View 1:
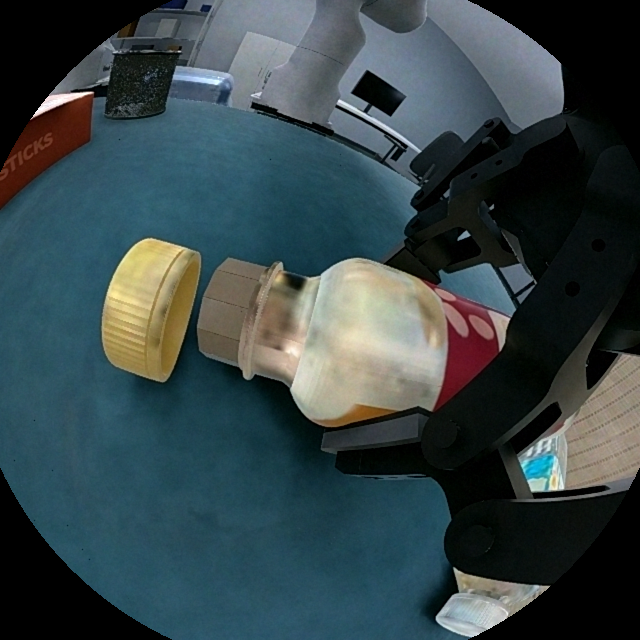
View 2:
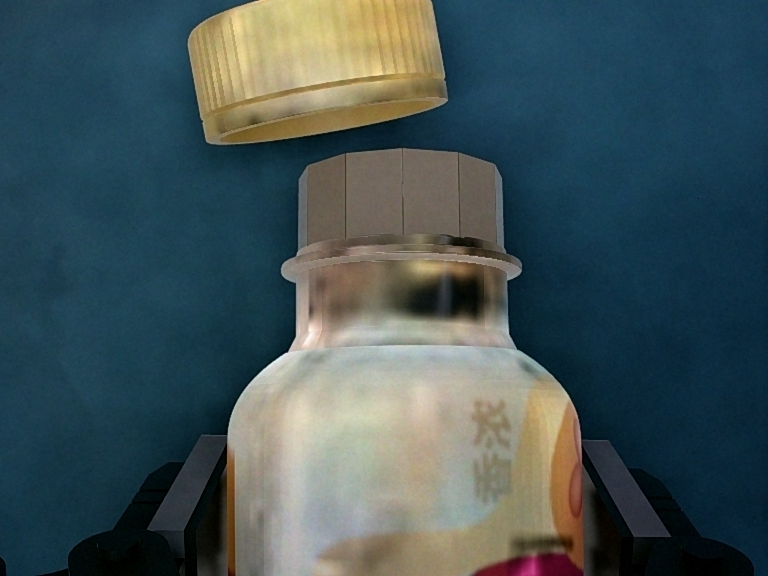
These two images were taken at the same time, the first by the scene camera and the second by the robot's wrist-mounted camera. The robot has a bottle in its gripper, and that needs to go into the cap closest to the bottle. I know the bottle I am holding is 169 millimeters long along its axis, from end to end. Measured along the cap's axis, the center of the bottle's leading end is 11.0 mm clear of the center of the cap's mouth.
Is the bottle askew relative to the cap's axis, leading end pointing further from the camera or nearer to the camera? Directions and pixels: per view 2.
Further
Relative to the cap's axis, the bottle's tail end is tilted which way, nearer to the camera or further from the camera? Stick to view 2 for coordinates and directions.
Nearer
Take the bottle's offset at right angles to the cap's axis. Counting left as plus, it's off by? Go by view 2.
-10.2 mm
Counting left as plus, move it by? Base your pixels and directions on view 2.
10.2 mm
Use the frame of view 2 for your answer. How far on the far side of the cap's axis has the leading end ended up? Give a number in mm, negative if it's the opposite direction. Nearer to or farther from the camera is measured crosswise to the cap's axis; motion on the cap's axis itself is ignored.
+3.8
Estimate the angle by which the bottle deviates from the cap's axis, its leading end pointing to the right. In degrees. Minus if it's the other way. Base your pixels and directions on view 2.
+9
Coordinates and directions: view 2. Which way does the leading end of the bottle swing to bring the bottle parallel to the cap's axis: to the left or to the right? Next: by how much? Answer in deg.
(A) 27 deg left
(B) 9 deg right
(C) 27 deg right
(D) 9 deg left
D
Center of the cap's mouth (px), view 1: (180, 317)
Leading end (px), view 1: (220, 307)
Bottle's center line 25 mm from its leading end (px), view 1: (291, 327)
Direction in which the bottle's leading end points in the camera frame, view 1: [-0.96, -0.26, -0.08]
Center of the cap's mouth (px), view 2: (328, 122)
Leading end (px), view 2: (400, 178)
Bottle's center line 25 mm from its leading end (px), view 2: (402, 326)
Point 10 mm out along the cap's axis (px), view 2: (338, 183)
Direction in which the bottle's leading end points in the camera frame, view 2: [-0.01, -0.99, 0.15]
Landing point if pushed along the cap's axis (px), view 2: (389, 114)
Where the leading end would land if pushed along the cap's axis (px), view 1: (190, 298)
